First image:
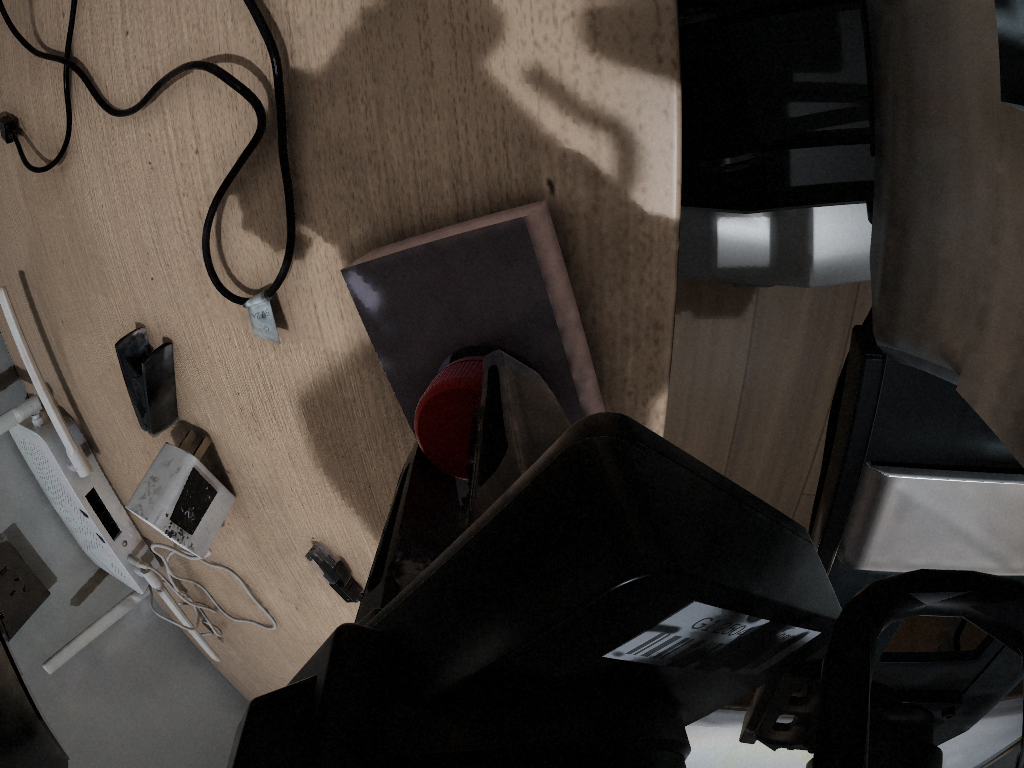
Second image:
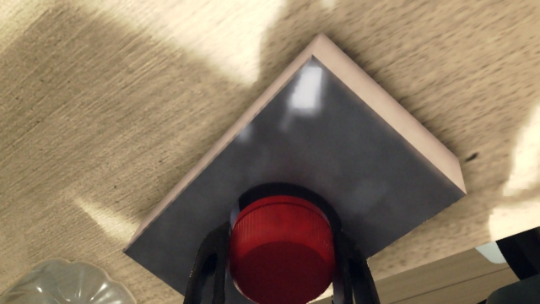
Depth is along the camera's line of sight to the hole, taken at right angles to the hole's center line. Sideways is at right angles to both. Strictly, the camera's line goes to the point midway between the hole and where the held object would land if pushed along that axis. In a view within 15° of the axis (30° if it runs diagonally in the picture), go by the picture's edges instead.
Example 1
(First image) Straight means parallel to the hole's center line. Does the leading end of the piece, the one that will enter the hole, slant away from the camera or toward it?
away

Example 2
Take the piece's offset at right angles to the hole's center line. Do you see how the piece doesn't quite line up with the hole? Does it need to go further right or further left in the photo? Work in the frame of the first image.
It needs to go further right.

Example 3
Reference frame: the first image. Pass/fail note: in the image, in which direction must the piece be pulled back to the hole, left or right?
Right

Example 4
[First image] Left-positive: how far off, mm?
1.8 mm
